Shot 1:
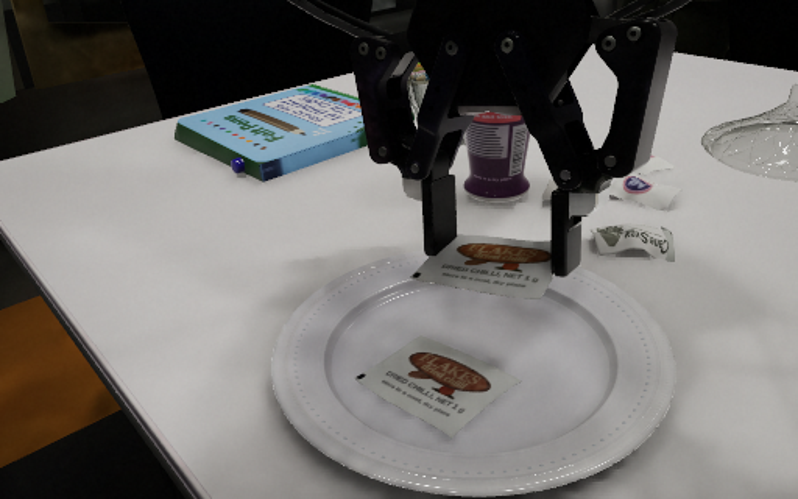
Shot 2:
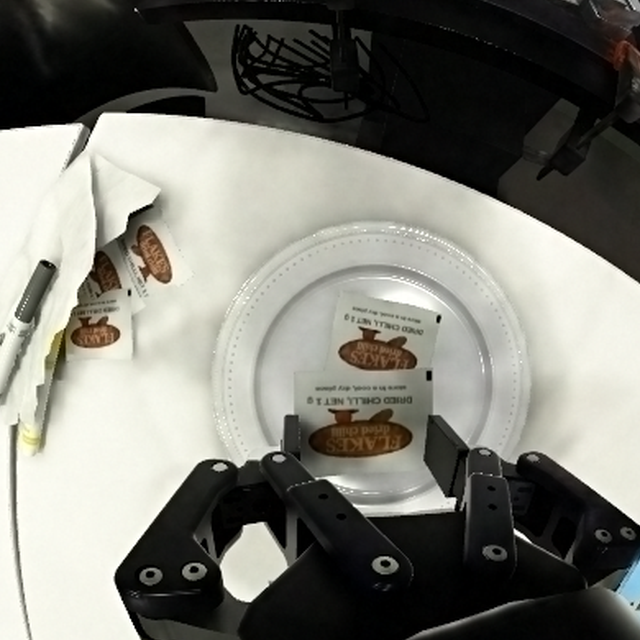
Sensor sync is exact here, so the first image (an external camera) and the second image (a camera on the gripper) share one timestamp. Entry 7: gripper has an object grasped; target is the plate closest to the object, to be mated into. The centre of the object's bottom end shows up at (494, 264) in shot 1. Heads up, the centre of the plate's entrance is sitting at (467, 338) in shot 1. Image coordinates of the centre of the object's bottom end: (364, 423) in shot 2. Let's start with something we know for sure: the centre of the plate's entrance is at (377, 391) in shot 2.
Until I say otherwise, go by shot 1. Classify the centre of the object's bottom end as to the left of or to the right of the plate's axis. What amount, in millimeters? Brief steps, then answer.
Leading end at (494, 264), plate at (467, 338)
Gap along the axis ≈ 40.1 mm
Pushed straight in, it lands at (493, 336)
Its miss has a component of 25.6 px to the right
Scale that way ≈ 2.07 px/mm
Offset = 25.6 / 2.07 = 12.4 mm
=> Right, 12.4 mm
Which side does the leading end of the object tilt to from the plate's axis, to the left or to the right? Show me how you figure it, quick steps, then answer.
Leading end at (494, 264)
10 mm back along its center line: (491, 245)
If it were straight, that would be at (494, 245)
The difference has a component of 3.1 px to the left
At about 2.23 px/mm, that's 3.1 / 2.23 = 1.4 mm
Its tail end leans asin(1.4 / 10) = 8° that way, so its leading end points to the right
=> Right
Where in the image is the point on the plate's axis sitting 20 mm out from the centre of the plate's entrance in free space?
(467, 304)
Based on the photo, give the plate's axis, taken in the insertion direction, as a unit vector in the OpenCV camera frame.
[0.05, 0.88, 0.48]
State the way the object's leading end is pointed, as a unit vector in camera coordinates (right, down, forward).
[0.19, 0.86, 0.46]
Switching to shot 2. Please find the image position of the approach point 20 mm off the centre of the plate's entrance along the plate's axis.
(382, 398)
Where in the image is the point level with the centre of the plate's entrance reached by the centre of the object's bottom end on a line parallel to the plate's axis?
(359, 405)
